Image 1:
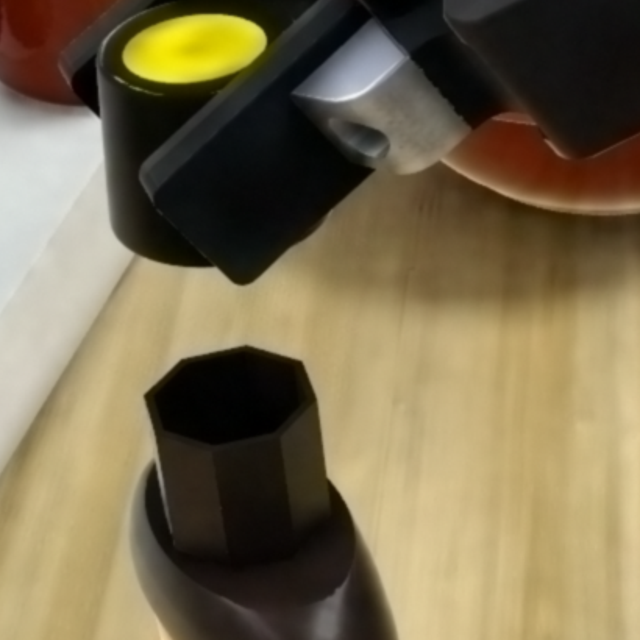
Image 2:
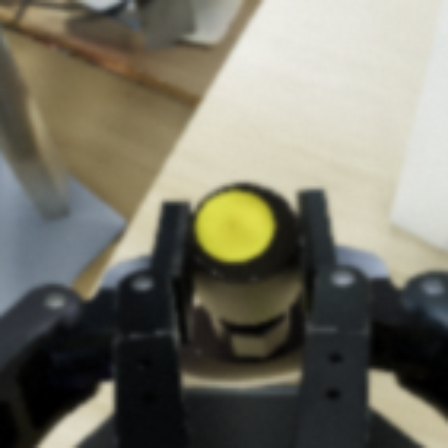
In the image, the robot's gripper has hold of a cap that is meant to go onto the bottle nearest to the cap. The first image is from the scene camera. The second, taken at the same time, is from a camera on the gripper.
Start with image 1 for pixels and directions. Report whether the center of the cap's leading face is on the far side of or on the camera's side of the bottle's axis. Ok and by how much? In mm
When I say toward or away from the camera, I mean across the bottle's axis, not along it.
far side, 1.2 mm
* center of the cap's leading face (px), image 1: x=222, y=207
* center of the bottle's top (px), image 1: x=230, y=397
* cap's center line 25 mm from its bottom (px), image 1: x=200, y=48
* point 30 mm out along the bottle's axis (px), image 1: x=204, y=227
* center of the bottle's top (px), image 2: x=250, y=301
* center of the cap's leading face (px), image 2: x=247, y=271
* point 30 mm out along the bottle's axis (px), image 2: x=245, y=263
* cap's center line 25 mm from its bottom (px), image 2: x=243, y=232
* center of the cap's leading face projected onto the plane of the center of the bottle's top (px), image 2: x=251, y=310
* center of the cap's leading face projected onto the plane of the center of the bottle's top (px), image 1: x=249, y=389
